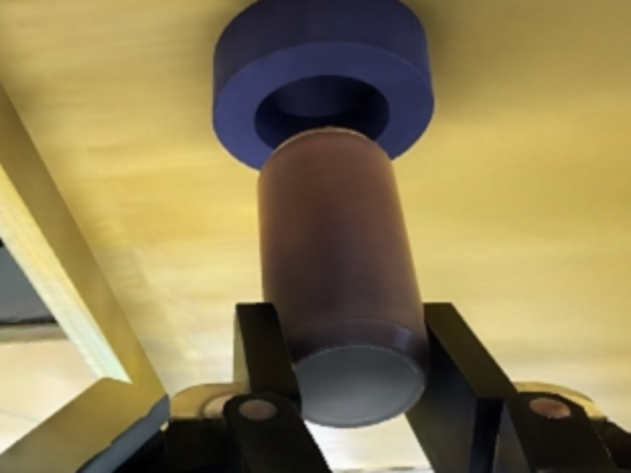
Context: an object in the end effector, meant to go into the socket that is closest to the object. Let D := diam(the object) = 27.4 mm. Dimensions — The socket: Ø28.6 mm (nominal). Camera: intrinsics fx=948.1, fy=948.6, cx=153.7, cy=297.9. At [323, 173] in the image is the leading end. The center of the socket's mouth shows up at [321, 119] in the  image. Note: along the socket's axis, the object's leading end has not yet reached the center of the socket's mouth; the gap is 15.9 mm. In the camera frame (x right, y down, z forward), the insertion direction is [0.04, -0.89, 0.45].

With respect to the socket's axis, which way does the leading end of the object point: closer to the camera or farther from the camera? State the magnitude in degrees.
15° farther
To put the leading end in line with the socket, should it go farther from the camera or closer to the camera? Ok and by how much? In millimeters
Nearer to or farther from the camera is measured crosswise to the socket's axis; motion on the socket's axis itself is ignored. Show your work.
Leading end at [323, 173], socket at [321, 119]
Gap along the axis ≈ 15.9 mm
Pushed straight in, it lands at [320, 110]
Its miss has a component of 8.8 px closer to the camera
Scale that way ≈ 2.95 px/mm
Offset = 8.8 / 2.95 = 3.0 mm
Answer: 3.0 mm farther
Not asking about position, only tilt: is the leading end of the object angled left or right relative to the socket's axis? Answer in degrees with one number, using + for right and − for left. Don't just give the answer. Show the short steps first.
Leading end at [323, 173]
50 mm back along its center line: [349, 368]
If it were straight, that would be at [334, 406]
The difference has a component of 16.0 px right
At about 5.89 px/mm, that's 16.0 / 5.89 = 2.7 mm
Its back end leans asin(2.7 / 50) = 3° that way, so its leading end points left
Answer: -3
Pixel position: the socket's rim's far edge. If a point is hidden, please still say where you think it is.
[323, 158]
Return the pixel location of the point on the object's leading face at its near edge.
[320, 124]
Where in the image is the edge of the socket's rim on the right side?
[390, 114]
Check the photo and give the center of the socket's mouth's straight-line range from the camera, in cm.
20.9 cm
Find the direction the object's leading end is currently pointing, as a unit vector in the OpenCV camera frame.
[0.04, -0.74, 0.67]
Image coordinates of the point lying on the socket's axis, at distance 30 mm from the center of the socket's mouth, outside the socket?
[326, 241]
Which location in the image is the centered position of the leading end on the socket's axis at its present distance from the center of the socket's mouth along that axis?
[324, 182]
